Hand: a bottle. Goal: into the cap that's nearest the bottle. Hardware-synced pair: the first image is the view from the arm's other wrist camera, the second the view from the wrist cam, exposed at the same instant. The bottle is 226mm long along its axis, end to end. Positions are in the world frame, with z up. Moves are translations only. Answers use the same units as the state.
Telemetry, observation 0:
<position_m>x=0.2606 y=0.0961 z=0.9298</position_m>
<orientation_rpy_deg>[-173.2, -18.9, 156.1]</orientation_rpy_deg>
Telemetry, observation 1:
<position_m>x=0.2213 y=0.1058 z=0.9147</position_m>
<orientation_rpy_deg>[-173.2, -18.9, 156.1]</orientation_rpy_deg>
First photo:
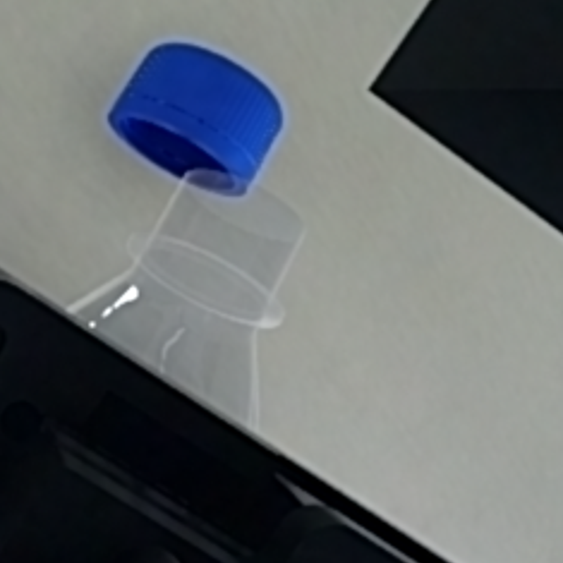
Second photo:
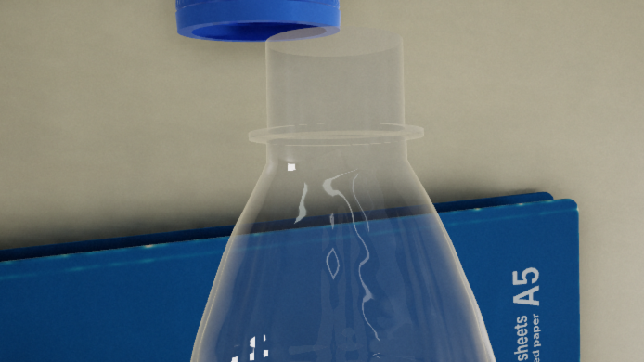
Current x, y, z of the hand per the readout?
x=0.2213 y=0.1058 z=0.9147
